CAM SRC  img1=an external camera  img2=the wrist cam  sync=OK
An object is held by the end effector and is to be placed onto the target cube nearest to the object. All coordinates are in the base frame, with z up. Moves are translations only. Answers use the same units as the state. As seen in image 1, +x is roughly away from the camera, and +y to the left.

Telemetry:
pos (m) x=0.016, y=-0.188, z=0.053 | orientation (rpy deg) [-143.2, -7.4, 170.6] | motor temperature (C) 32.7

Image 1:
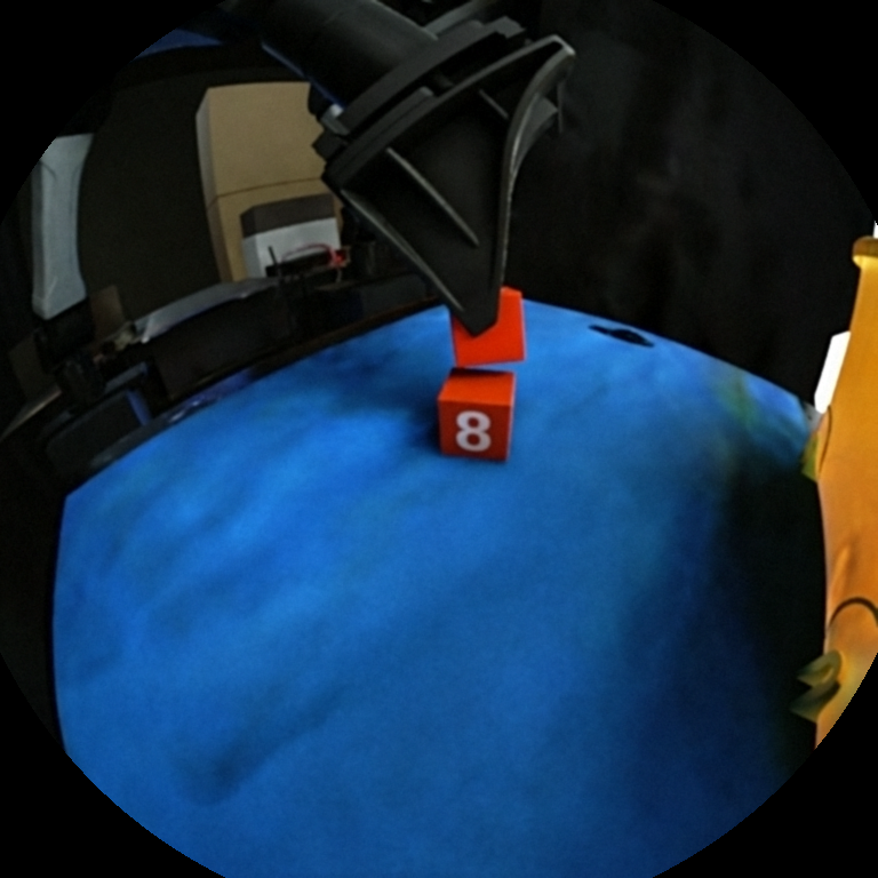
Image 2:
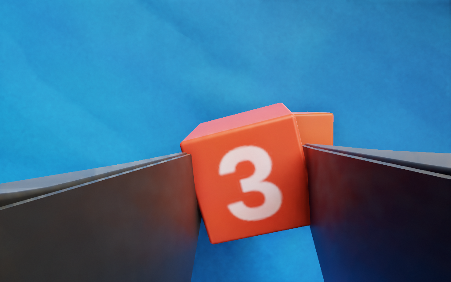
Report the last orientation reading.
[-143.2, -7.4, 170.6]
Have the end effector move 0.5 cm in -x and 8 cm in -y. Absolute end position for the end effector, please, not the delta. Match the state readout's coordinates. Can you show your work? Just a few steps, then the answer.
Now at x=0.016, y=-0.188, z=0.053
Move by x=-0.005, y=-0.080, z=0.000
x: 0.016 - 0.005 = 0.011
y: -0.188 - 0.080 = -0.268
z: 0.053 + 0.000 = 0.053
So: x=0.011, y=-0.268, z=0.053
